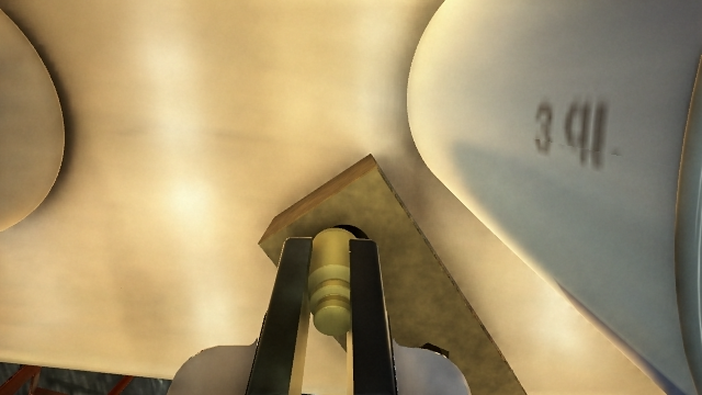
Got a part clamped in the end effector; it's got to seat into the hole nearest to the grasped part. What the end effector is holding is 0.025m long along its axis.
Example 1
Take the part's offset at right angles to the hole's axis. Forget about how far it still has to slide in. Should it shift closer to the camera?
No
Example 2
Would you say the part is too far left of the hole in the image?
Yes
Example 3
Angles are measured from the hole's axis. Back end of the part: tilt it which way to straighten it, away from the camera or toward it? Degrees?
Toward the camera, 10°
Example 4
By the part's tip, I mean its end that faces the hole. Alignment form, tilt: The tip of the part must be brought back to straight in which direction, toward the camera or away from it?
The tip must be brought back 10° away from the camera.
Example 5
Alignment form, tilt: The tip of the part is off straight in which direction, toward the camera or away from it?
The tip is off straight by 10° toward the camera.
